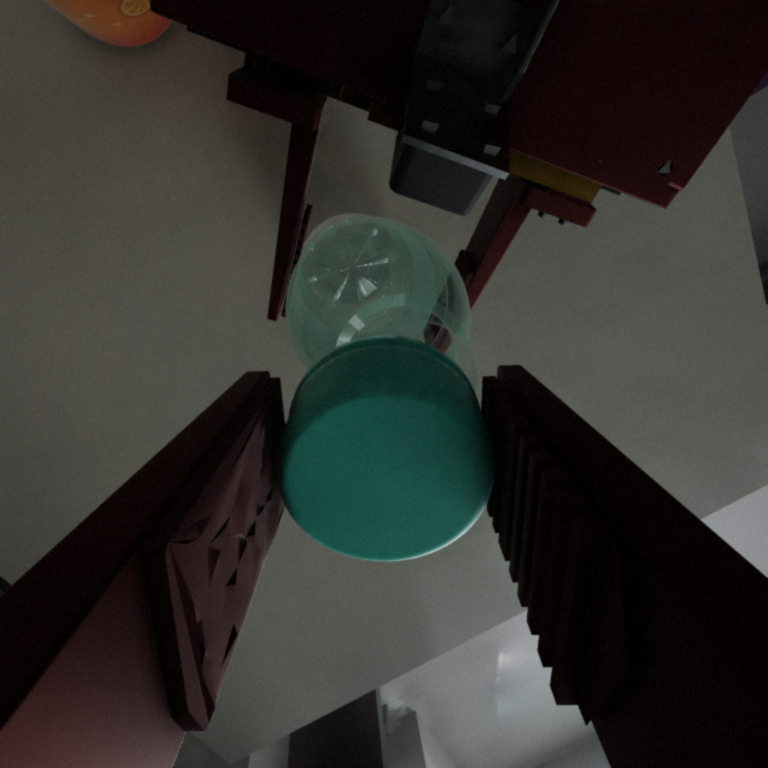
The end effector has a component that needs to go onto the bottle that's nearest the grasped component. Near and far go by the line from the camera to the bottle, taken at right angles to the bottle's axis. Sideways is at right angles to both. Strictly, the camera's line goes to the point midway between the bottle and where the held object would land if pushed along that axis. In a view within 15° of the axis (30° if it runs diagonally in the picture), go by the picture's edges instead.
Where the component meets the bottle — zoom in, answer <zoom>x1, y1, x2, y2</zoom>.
<zoom>130, 200, 540, 610</zoom>
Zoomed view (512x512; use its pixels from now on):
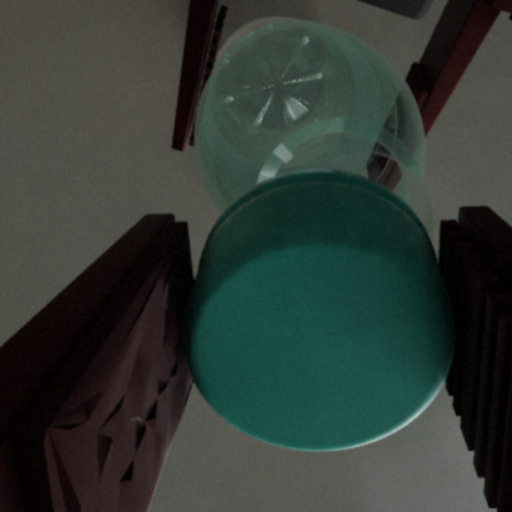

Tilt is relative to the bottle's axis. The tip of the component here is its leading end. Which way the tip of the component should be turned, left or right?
It should be turned to the left.

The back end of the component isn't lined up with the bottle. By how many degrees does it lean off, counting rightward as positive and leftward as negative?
-8.0°

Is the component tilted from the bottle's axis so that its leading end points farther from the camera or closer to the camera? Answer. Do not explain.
Closer

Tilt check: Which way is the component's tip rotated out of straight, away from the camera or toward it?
The tip is rotated 1.7° toward the camera.
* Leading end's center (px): (318, 279)
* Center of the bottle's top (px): (340, 204)
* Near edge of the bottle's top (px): (309, 124)
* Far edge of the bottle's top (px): (369, 275)
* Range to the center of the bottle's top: 11.3 cm
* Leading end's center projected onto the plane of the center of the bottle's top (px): (296, 207)
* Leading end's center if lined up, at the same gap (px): (378, 274)
